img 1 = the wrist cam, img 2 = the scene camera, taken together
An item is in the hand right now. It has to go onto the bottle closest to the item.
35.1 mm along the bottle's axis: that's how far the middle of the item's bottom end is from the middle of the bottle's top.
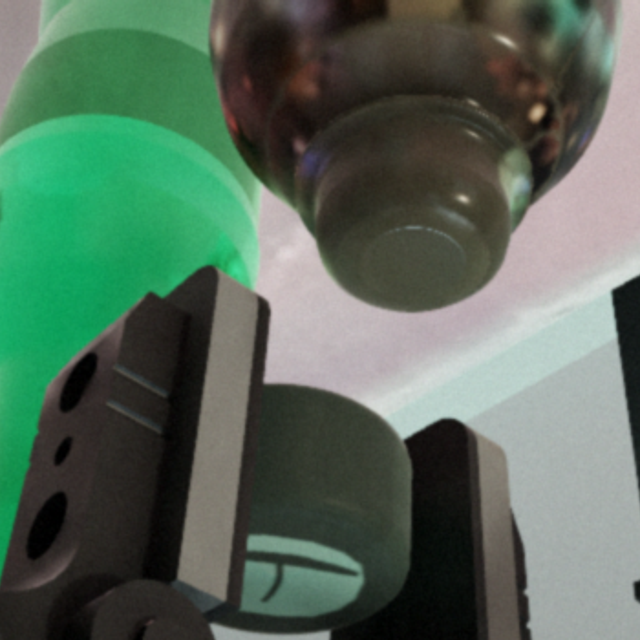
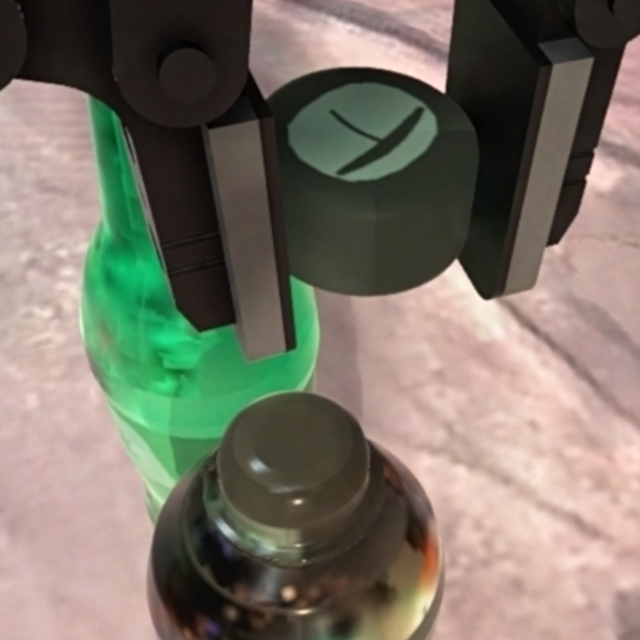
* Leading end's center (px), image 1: (282, 458)
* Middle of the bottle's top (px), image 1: (412, 266)
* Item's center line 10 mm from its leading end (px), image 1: (277, 535)
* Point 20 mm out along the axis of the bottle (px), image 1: (412, 384)
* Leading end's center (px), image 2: (361, 226)
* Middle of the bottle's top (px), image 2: (292, 436)
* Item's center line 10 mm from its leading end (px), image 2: (362, 165)
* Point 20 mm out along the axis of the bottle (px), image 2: (285, 356)
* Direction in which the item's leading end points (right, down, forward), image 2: [-0.07, 0.50, 0.86]
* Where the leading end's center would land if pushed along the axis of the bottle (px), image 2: (358, 386)
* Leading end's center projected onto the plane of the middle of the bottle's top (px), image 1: (299, 237)
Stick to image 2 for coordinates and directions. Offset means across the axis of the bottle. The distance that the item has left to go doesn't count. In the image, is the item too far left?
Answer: No
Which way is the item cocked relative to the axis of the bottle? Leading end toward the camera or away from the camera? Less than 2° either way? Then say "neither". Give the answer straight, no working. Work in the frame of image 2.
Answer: neither
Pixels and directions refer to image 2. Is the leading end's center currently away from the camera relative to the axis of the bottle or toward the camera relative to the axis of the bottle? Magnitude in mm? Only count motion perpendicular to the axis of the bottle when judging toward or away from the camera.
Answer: 10 mm away
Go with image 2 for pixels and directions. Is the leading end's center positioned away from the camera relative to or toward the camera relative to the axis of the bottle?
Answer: Away
